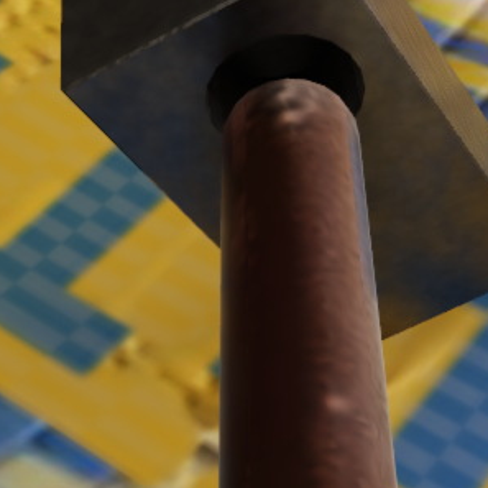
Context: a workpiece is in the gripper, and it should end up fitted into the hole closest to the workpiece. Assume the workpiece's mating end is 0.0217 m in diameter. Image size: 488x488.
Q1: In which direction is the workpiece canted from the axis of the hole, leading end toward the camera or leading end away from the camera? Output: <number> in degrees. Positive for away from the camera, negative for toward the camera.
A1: 4
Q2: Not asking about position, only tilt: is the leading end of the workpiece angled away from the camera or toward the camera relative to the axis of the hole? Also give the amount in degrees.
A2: Away, 4 degrees
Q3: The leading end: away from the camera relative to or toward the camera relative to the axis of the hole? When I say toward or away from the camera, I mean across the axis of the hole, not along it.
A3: Away
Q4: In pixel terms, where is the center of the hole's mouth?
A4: (285, 96)
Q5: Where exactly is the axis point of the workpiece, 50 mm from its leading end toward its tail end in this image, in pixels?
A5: (301, 364)
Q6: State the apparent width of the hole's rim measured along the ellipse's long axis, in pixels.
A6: 160 px
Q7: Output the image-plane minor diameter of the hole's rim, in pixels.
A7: 118 px
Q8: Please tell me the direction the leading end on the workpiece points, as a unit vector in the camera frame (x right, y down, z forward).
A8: [-0.07, -0.66, 0.75]
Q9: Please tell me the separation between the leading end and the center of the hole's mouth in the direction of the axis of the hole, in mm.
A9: 2.4 mm
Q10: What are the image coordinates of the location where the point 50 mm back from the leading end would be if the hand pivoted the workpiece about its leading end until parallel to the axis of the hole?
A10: (331, 377)
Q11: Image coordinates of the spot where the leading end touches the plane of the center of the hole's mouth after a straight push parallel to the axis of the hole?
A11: (288, 117)
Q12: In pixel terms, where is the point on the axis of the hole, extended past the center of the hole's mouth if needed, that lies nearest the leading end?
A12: (287, 106)
